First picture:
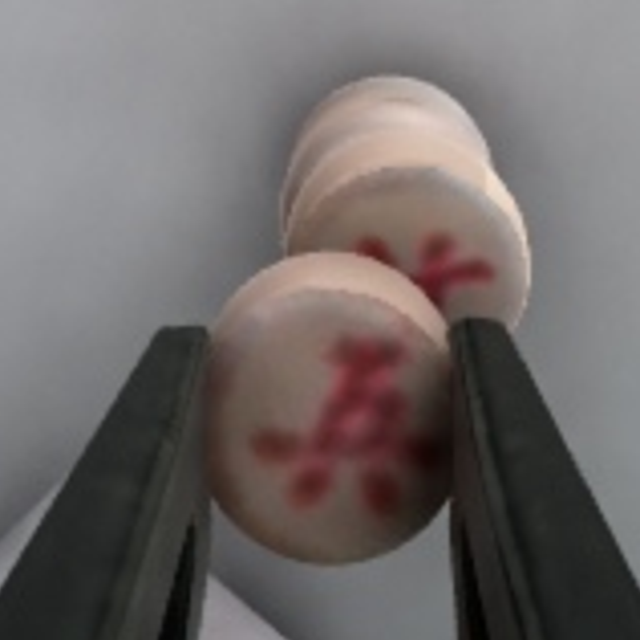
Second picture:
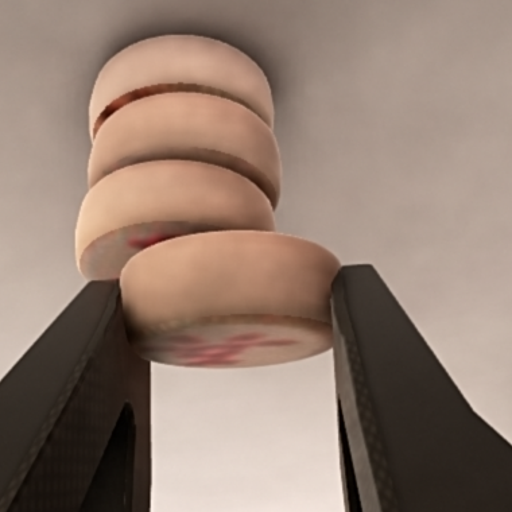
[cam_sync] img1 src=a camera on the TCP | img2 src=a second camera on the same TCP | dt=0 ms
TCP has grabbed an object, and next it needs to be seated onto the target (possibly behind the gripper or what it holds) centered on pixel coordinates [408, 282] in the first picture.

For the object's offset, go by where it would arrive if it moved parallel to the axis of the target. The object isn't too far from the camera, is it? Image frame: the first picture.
Yes, it is.
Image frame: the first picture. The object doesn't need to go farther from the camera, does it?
No, it doesn't.
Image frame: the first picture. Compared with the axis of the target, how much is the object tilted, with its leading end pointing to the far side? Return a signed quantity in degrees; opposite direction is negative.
10
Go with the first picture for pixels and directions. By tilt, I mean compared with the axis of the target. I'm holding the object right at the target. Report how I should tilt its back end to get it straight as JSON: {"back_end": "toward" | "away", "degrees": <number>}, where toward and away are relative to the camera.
{"back_end": "away", "degrees": 10}
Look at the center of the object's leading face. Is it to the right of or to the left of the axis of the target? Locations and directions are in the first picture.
left
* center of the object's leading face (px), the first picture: (330, 375)
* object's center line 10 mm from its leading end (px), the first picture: (329, 430)
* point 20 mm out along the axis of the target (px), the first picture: (426, 419)
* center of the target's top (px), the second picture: (175, 275)
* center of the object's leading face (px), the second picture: (231, 266)
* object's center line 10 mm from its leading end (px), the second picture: (234, 348)
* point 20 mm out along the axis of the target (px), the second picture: (171, 423)
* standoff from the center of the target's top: 3.5 mm
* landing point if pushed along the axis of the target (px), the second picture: (231, 240)
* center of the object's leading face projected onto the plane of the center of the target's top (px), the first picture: (330, 353)
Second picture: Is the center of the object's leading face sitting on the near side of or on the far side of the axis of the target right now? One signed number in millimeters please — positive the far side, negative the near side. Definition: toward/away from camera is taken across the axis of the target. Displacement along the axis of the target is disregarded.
-9.2
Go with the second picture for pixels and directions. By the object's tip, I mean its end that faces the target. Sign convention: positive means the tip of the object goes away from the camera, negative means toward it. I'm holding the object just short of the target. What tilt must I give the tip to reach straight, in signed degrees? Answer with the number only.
10
